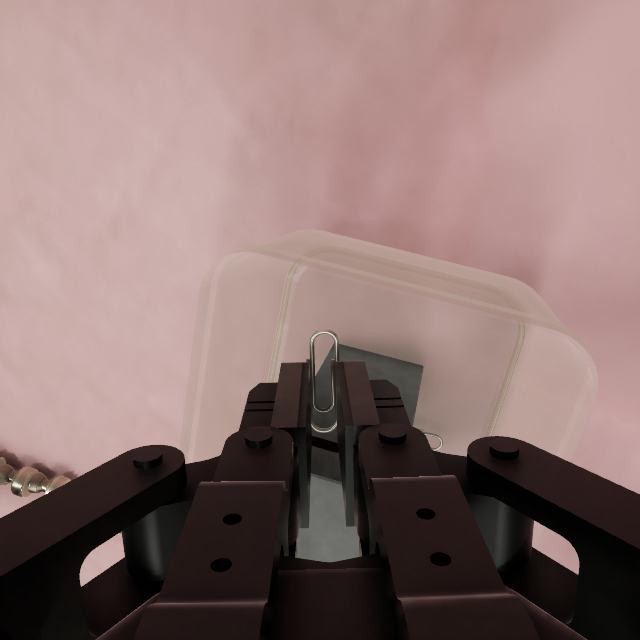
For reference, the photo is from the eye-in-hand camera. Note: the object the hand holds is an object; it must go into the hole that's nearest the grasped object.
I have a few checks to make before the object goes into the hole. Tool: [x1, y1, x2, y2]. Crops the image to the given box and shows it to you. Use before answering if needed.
[210, 280, 440, 510]
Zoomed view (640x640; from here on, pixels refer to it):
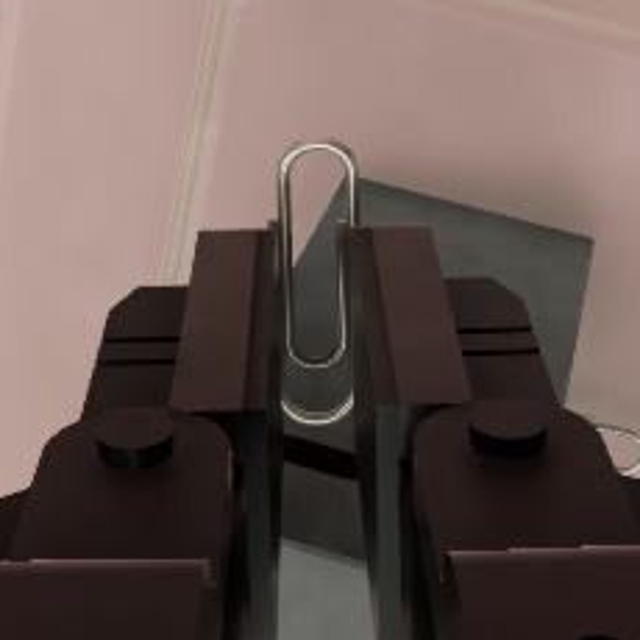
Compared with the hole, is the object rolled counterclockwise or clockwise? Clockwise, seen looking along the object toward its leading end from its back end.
counterclockwise
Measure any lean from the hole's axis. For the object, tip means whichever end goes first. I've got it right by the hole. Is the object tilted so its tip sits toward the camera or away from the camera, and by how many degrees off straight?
Tip away from the camera, 3°
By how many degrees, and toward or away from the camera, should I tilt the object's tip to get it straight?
3 degrees, toward the camera.
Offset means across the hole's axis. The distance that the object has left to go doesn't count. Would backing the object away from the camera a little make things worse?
No
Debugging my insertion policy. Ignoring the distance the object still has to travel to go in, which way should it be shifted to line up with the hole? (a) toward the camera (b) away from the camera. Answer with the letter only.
b
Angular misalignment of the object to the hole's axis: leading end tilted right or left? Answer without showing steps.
right
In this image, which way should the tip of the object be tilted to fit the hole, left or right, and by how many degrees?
Left, 11 degrees
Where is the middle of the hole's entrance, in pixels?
(304, 453)
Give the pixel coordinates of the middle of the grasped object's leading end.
(318, 424)
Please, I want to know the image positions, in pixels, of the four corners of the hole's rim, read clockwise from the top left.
(252, 425), (367, 457), (358, 482), (240, 448)
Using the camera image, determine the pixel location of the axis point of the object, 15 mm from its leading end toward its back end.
(315, 278)
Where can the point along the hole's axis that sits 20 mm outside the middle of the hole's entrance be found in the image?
(344, 266)
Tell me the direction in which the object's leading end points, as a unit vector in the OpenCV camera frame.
[0.02, 0.92, 0.39]
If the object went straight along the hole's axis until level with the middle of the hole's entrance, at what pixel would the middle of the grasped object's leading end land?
(305, 484)
